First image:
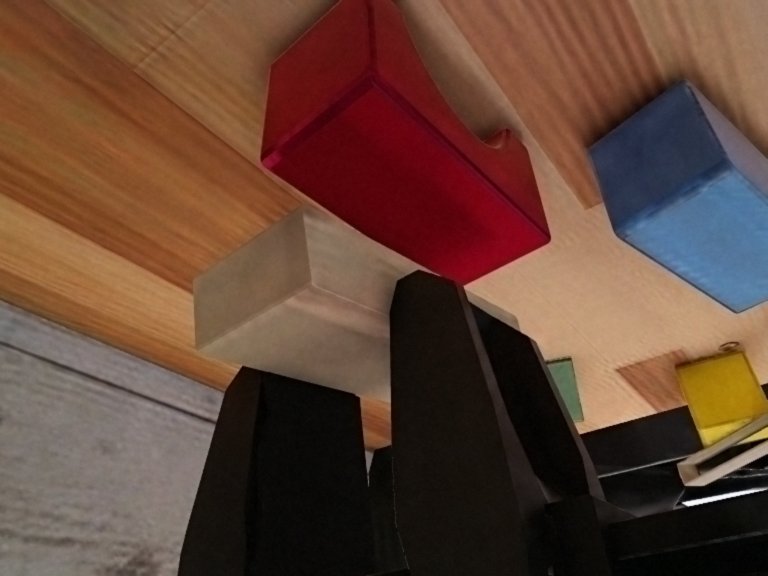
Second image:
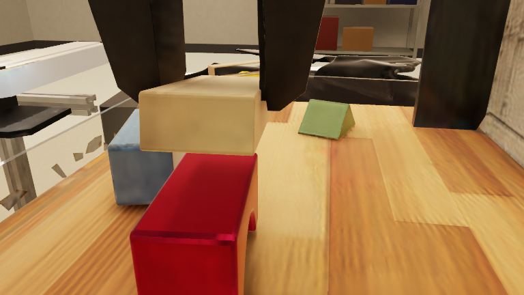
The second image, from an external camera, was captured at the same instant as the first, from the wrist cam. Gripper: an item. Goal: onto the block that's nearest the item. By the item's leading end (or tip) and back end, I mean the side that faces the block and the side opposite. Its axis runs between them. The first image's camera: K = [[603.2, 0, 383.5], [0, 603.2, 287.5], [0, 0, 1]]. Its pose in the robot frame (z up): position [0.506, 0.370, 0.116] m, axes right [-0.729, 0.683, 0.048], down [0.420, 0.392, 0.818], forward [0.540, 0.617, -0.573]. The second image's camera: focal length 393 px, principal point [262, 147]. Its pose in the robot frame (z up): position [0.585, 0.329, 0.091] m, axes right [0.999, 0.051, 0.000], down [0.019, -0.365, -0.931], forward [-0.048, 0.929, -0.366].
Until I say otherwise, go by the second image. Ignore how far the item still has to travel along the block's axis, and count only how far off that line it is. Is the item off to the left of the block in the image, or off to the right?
It's off to the right.
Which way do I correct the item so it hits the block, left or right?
left
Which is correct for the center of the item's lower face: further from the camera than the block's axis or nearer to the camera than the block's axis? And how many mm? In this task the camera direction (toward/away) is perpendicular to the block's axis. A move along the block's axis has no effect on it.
nearer, 8.0 mm
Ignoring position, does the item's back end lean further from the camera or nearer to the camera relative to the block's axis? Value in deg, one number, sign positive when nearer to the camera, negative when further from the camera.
-7
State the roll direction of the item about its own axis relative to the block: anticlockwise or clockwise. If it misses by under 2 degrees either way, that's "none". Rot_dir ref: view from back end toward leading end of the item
none
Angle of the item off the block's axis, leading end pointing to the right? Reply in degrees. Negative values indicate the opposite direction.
-2
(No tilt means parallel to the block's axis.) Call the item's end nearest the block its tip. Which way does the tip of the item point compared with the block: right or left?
Left
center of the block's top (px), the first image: [419, 208]
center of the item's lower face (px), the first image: [376, 298]
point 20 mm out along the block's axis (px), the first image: [428, 289]
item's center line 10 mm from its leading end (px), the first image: [383, 349]
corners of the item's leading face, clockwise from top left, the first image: [191, 276], [301, 200], [517, 316], [420, 357]
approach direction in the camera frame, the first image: [-0.05, -0.82, 0.57]
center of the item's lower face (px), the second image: [221, 128]
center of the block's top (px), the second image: [206, 183]
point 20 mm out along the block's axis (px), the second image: [202, 125]
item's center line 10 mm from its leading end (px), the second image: [221, 93]
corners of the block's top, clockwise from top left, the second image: [186, 148], [258, 150], [237, 239], [125, 233]
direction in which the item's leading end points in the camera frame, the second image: [-0.02, 0.97, 0.24]
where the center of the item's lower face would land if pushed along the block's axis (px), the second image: [224, 194]
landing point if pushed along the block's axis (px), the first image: [371, 209]
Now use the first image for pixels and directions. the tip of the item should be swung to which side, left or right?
right
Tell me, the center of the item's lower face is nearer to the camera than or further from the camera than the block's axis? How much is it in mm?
nearer, 0.9 mm
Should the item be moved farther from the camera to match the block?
Yes
